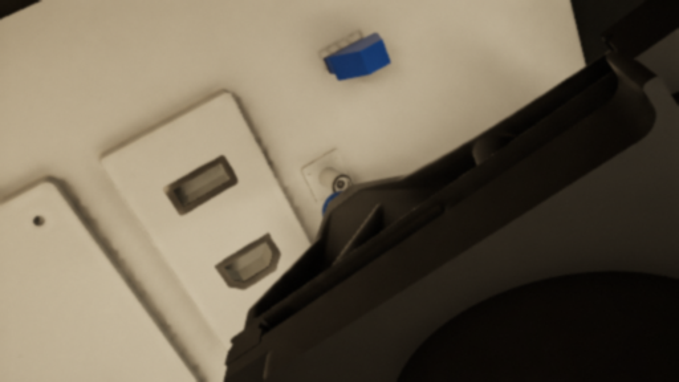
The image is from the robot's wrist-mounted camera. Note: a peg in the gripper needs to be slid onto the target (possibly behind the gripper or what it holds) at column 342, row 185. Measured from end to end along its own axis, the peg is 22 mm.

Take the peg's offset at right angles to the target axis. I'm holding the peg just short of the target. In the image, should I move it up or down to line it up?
up
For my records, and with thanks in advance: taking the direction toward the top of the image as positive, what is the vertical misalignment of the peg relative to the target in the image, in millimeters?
-5.2 mm
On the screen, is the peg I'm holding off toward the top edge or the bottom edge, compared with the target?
bottom
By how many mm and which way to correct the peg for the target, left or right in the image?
6.7 mm right
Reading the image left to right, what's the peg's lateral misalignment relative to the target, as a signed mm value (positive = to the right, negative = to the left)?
-6.7 mm
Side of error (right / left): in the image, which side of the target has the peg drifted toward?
Left
